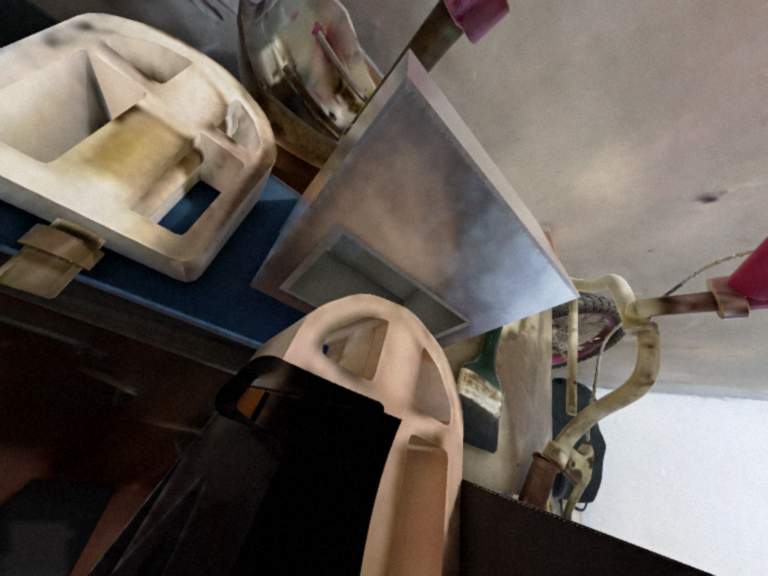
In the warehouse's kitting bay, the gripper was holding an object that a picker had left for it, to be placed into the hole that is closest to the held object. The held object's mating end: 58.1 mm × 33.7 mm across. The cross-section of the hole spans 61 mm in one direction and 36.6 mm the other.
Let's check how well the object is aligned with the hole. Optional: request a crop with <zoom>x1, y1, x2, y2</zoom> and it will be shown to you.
<zoom>210, 130, 540, 460</zoom>
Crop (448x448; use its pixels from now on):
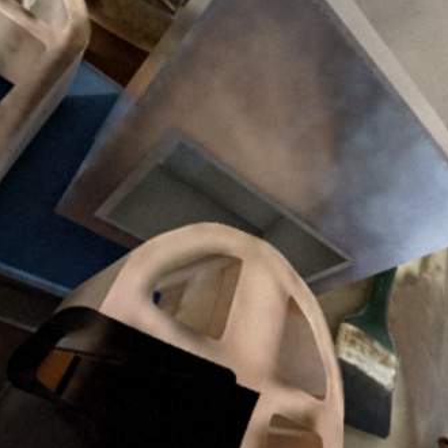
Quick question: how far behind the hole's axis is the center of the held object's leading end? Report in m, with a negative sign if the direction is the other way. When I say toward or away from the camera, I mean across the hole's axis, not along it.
-0.0006
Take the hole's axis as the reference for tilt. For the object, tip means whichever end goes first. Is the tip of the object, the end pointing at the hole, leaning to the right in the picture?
Yes
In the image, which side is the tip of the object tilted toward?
Right
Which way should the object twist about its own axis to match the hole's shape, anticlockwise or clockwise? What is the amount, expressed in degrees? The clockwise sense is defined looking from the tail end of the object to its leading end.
0 deg
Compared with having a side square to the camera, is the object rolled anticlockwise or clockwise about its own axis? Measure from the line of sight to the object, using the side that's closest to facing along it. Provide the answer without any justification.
Clockwise
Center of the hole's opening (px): (230, 239)
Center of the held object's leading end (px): (228, 266)
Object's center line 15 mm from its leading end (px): (212, 318)
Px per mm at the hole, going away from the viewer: 2.1
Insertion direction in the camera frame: [0.08, -0.75, 0.65]
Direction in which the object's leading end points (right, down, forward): [0.24, -0.73, 0.64]
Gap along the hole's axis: 0.0093 m
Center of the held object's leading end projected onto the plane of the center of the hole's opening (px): (231, 238)
